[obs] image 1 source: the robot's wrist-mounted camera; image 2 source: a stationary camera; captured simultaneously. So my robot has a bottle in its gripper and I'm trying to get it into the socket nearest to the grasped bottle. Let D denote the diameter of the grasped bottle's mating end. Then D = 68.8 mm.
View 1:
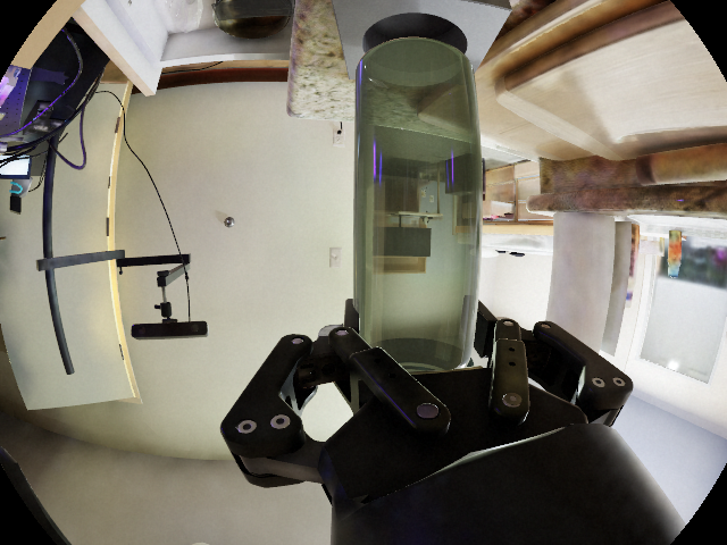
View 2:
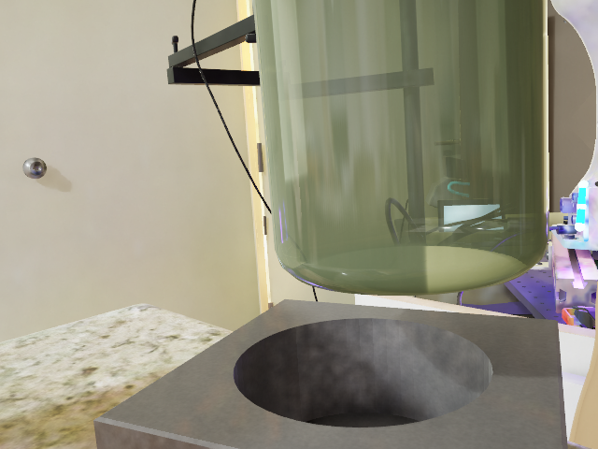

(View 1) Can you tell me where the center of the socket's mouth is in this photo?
(414, 46)

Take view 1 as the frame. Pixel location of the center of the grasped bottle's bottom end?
(414, 65)

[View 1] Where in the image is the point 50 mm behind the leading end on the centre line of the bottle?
(417, 140)

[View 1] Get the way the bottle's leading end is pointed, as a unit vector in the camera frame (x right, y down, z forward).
[0.01, -0.99, -0.15]

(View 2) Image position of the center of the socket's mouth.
(358, 359)

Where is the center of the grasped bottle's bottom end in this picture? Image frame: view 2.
(405, 266)

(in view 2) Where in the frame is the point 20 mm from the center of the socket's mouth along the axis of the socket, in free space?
(355, 290)

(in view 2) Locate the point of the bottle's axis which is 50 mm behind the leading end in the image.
(396, 72)

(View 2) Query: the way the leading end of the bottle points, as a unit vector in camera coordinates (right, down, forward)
[0.08, 0.99, 0.14]

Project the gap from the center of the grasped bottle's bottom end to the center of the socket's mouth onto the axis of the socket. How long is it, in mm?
27 mm

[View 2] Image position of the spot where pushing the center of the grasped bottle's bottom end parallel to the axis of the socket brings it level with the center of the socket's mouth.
(408, 361)

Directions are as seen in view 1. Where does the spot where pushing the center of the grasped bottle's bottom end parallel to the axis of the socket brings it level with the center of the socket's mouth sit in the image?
(412, 34)

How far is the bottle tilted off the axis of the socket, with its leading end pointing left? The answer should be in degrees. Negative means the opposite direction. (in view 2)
-1

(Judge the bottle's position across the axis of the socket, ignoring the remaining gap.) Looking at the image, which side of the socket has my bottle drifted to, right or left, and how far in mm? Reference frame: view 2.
Right, 14 mm

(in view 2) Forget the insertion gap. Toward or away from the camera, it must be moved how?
Away from the camera

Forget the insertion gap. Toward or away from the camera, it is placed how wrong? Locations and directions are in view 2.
Too much toward the camera

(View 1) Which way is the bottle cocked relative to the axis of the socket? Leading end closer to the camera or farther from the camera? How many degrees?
Closer, 1°

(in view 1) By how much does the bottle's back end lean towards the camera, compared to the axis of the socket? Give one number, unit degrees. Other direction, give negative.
-1
